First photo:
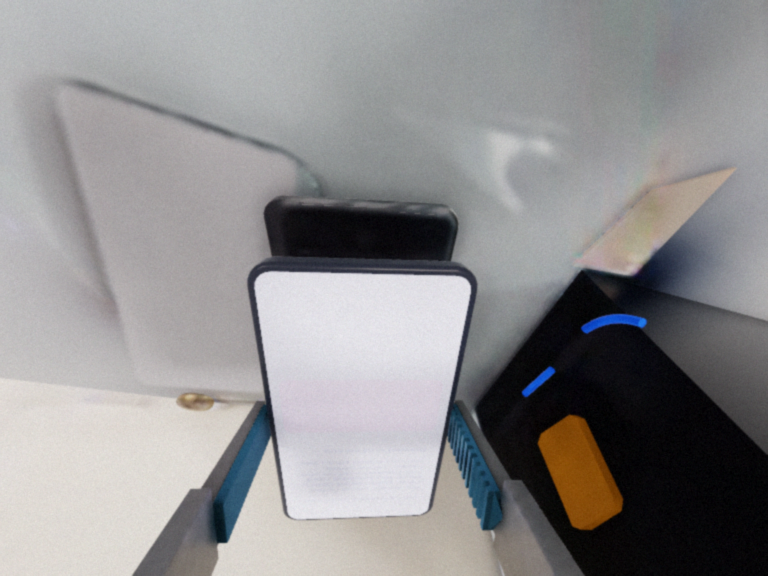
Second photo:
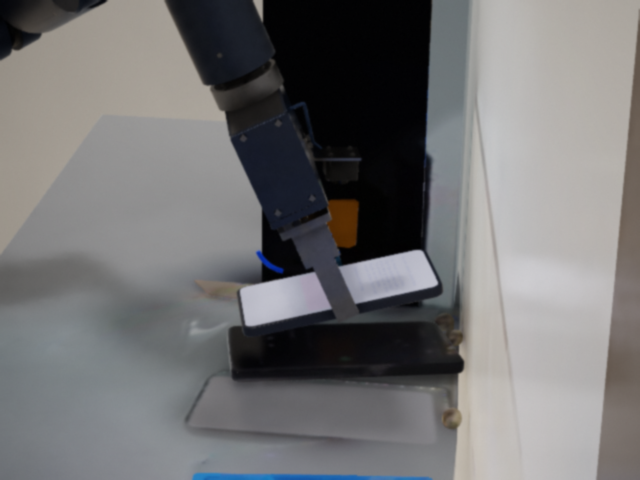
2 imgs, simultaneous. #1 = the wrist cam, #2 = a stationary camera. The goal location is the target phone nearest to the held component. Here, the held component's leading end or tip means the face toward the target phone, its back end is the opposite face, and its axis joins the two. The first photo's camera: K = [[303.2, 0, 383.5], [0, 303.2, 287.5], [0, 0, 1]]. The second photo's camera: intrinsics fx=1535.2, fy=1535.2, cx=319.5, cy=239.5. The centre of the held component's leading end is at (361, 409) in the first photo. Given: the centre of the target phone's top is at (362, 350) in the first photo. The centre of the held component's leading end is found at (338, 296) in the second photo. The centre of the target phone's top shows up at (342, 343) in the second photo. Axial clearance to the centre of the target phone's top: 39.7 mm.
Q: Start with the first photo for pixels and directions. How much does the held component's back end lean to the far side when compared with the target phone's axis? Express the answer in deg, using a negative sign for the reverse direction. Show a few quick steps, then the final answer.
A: Leading end at (361, 409)
10 mm back along its center line: (361, 427)
If it were straight, that would be at (361, 430)
The difference has a component of 2.3 px to the near side
At about 1.15 px/mm, that's 2.3 / 1.15 = 2.0 mm
Its back end leans asin(2.0 / 10) = 12° that way, so its leading end points to the far side
Answer: -12
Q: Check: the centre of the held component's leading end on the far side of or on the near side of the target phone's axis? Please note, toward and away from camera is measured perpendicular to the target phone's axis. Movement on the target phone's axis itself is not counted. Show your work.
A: The first photo: leading end at (361, 409), target phone at (362, 350)
The second photo: leading end at (338, 296), target phone at (342, 343)
Let g be the gap along the axis, d the offset away from the first photo's camera, and s the offset to the right in the first photo
s ≈ 0.1 mm
In the first photo it looks 27.3 mm out along the axis: 0.76 g + 0.65 d = 27.3
In the second photo it looks -4.1 mm across the axis (right is positive): 0.99 d - 0.15 s = -4.1
Solving: g = 39.5 mm, d = -4.1 mm
Answer: near side
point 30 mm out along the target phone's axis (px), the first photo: (361, 396)
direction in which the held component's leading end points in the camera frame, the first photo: [-0.06, -0.44, 0.90]
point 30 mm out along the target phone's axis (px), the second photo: (343, 308)
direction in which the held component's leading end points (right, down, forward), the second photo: [0.18, 0.91, 0.37]
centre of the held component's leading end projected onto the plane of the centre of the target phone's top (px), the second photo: (337, 343)
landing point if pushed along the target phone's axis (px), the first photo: (362, 345)
